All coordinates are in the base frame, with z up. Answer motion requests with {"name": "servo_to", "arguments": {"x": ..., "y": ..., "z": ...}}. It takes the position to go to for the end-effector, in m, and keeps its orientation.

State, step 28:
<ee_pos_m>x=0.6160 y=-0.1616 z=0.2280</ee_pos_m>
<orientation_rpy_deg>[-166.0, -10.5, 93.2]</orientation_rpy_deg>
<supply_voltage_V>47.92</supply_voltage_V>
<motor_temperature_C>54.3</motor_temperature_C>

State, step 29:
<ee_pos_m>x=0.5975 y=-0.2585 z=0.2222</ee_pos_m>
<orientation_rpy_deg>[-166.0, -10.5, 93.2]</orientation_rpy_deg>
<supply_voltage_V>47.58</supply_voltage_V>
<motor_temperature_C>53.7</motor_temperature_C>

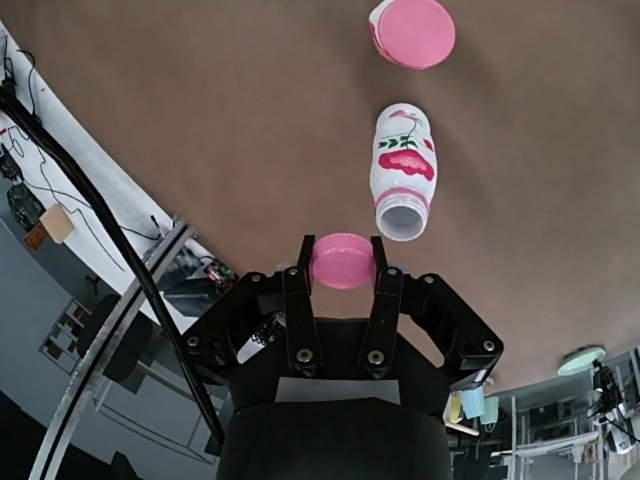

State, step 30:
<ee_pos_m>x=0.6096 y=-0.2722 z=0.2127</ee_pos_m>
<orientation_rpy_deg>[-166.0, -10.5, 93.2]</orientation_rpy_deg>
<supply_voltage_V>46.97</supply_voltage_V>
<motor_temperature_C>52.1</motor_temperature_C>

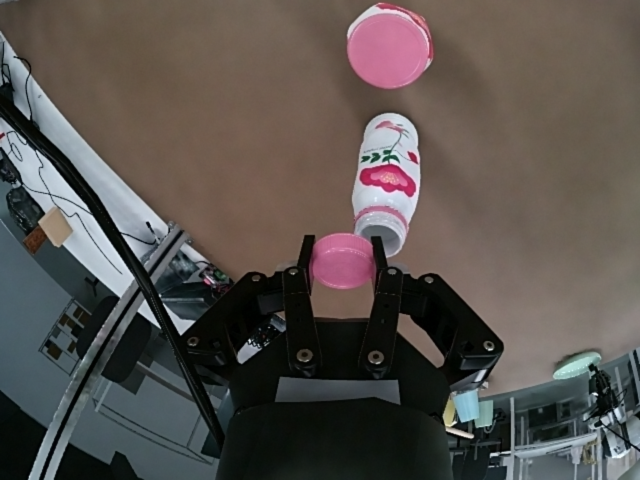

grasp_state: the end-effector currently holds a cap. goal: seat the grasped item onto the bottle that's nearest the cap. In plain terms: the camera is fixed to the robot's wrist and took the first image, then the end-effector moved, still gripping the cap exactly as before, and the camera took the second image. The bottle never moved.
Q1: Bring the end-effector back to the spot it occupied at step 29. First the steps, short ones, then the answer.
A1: Now at x=0.6096 y=-0.2722 z=0.2127
Move by x=-0.0121 y=0.0137 z=0.0095
x: 0.6096 - 0.0121 = 0.5975
y: -0.2722 + 0.0137 = -0.2585
z: 0.2127 + 0.0095 = 0.2222
=> {"name": "servo_to", "arguments": {"x": 0.5975, "y": -0.2585, "z": 0.2222}}
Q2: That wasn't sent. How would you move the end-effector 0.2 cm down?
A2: {"name": "servo_to", "arguments": {"x": 0.6096, "y": -0.2722, "z": 0.2107}}
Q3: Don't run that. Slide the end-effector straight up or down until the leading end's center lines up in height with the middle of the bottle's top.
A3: {"name": "servo_to", "arguments": {"x": 0.6096, "y": -0.2722, "z": 0.1864}}
